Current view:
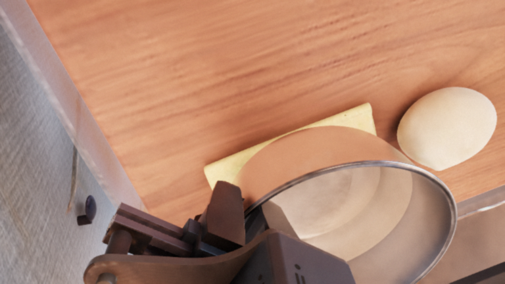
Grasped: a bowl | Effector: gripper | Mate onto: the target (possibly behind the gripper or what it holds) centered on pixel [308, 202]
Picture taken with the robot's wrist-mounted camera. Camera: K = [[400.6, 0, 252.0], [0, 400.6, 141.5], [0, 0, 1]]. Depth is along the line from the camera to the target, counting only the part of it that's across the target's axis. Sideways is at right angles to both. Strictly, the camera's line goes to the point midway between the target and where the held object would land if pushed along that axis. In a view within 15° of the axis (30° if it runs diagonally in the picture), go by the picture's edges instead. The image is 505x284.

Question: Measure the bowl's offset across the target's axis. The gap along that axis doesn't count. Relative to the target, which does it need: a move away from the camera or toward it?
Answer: away
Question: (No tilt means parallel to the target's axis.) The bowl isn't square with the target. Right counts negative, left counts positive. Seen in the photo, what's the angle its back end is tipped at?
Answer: 6°
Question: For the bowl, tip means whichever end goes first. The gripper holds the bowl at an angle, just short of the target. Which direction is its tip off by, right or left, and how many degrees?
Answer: Right, 6 degrees
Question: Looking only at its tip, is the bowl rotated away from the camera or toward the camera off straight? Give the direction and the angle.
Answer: Toward the camera, 6°
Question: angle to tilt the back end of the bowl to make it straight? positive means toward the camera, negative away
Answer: +6°
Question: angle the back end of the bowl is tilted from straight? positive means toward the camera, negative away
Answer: -6°
